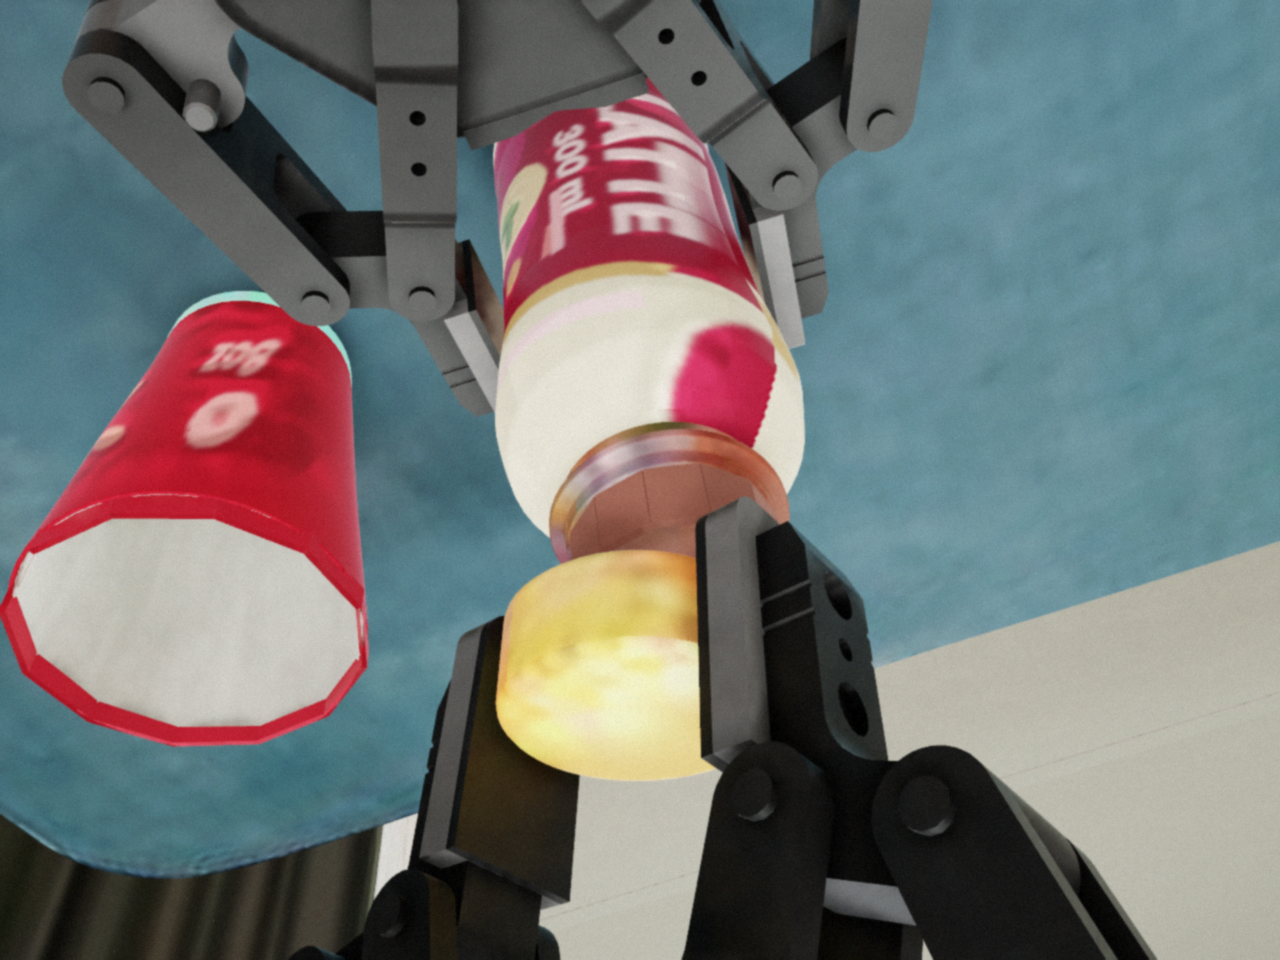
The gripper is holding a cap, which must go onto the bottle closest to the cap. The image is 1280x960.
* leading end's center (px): (637, 624)
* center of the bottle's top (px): (683, 598)
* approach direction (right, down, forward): [-0.11, -0.63, 0.77]
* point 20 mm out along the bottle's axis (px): (705, 703)
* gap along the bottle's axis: 5 mm
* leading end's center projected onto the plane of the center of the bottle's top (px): (634, 600)
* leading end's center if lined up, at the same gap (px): (688, 622)
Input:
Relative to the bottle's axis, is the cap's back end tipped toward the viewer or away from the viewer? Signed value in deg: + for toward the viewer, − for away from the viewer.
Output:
-7
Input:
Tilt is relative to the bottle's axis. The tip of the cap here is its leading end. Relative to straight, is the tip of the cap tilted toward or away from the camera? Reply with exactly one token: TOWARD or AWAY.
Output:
TOWARD
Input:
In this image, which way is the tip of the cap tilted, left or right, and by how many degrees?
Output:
Right, 8 degrees
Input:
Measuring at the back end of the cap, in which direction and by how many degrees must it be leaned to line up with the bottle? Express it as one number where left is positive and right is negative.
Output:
-8°
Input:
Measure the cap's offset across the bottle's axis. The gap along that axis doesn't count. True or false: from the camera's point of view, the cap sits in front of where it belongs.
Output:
True
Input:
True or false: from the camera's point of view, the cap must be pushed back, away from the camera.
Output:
True
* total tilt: 11 deg
